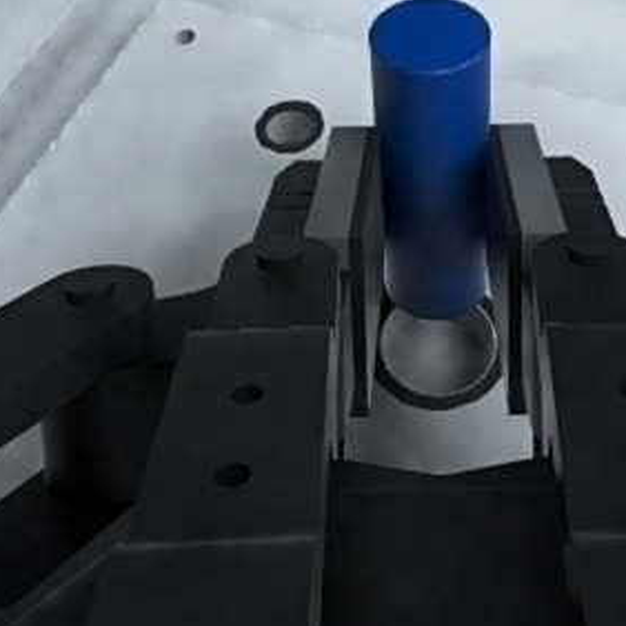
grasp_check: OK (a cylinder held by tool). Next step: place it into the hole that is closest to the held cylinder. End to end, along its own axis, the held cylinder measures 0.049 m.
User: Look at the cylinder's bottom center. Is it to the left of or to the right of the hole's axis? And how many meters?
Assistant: 0.000 m
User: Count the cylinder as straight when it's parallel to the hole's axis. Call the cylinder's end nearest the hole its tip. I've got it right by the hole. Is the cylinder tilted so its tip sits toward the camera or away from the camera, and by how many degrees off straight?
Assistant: Tip toward the camera, 5.5°
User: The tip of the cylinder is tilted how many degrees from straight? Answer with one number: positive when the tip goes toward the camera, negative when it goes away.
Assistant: +5.5°
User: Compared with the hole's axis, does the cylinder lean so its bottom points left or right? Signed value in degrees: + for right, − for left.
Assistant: 1.1
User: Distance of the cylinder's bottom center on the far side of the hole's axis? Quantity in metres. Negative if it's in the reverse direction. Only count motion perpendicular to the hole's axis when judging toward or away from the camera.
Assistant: 0.009
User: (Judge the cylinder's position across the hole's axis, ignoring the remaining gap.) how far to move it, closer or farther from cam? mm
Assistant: closer, 9 mm
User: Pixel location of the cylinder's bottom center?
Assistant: (436, 278)
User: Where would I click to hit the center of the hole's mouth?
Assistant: (437, 341)
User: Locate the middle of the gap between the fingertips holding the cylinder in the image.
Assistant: (434, 210)
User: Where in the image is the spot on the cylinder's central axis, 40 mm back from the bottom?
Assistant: (431, 84)
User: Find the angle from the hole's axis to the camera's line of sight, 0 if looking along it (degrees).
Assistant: 30.2 deg
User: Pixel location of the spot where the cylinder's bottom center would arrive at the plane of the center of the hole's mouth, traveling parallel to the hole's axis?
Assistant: (436, 288)
